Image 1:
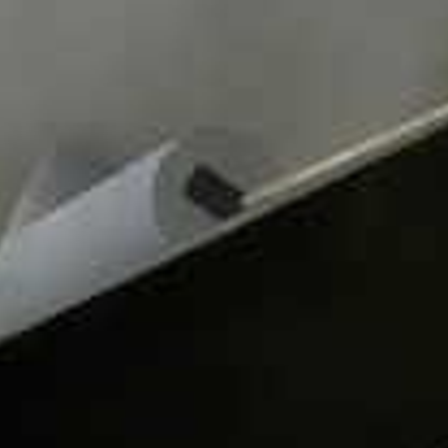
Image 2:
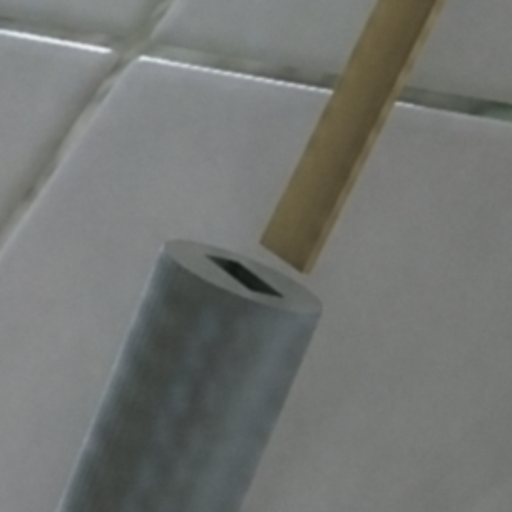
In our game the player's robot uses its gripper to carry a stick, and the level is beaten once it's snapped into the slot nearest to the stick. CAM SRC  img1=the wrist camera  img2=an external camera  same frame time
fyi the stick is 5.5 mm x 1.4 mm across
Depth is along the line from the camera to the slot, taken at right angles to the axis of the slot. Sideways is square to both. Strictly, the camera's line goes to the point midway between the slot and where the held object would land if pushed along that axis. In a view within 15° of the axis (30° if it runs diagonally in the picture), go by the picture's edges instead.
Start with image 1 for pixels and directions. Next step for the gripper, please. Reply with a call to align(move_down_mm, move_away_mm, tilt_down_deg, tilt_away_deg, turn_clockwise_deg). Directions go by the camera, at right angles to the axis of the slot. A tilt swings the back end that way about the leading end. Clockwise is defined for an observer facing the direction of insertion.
align(-3.0, -2.2, -2, -4, 14)
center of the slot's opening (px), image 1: (222, 199)
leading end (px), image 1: (267, 210)
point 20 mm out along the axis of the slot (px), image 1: (308, 154)
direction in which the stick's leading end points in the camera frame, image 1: [-0.62, 0.30, 0.72]
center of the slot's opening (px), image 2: (243, 275)
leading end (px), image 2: (284, 258)
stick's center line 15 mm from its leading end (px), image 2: (362, 100)
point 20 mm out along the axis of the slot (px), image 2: (331, 60)
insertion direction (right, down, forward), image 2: [-0.39, 0.89, 0.23]
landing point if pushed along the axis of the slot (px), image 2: (269, 293)
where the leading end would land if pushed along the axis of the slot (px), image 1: (254, 217)
